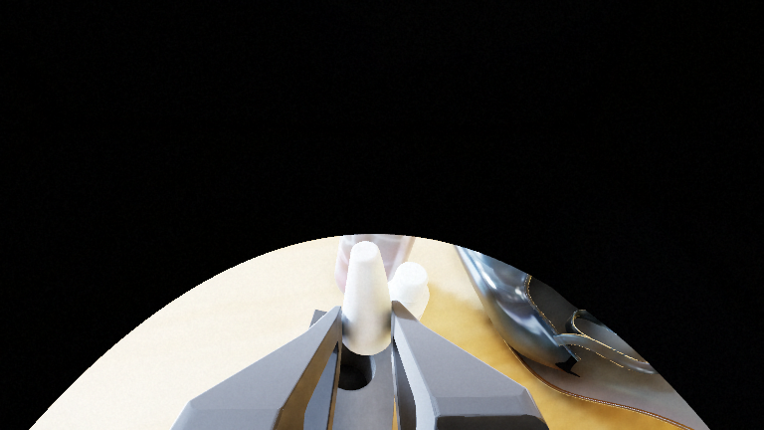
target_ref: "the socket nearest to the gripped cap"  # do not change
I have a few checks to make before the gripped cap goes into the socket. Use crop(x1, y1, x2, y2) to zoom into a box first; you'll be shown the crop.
crop(290, 190, 520, 420)
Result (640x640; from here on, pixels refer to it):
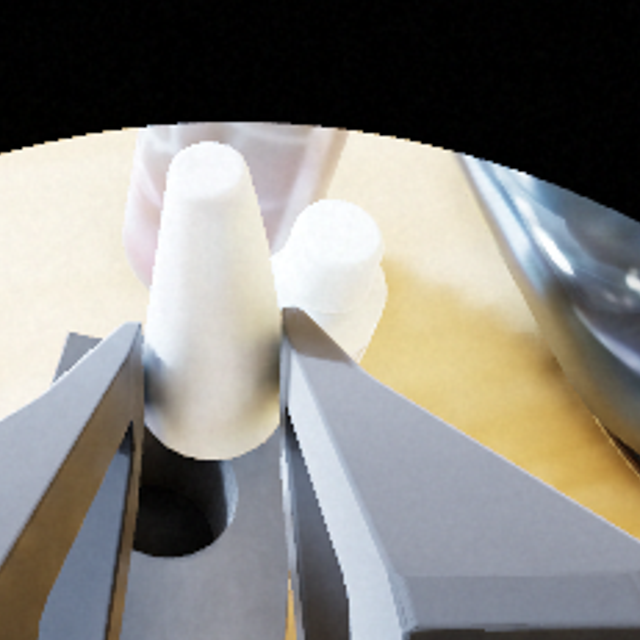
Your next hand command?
Swing the gripped cap's rear end 8 deg to the right and 8 deg further from the camera, pivoting on its lower end. Move the gripped cap 3 mm to the left and 6 mm nearer to the camera. Then guide it straight in.
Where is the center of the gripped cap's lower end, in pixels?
(213, 391)
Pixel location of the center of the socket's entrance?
(166, 486)
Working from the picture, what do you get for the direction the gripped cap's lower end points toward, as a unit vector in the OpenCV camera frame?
[-0.02, 0.70, 0.71]
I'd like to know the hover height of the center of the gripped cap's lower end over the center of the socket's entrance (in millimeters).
23 mm
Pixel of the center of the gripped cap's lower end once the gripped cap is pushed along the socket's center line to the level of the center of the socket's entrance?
(191, 461)
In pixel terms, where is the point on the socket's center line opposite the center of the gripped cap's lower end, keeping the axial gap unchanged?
(186, 416)
